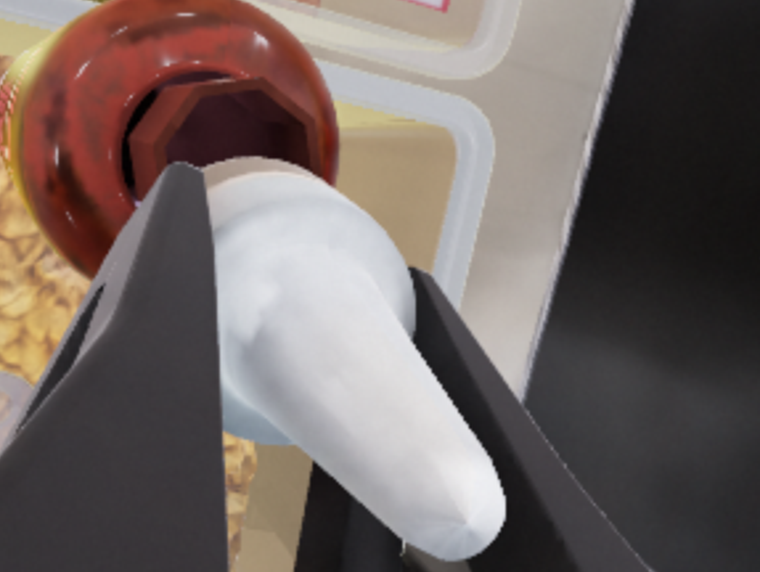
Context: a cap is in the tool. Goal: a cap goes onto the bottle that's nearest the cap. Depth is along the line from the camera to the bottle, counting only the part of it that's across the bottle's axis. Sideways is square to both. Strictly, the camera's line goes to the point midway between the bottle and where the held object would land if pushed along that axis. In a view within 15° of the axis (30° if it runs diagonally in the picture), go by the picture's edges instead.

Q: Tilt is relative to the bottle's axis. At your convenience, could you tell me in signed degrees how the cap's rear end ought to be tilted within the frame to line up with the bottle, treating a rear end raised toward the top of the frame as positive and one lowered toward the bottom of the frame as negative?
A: +6°
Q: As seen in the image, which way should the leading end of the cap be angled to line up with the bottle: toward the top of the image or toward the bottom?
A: bottom
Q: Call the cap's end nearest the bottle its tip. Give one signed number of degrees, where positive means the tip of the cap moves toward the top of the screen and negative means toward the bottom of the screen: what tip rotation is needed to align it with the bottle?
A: -6
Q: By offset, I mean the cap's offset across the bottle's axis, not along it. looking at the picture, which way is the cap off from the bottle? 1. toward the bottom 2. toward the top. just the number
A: 1
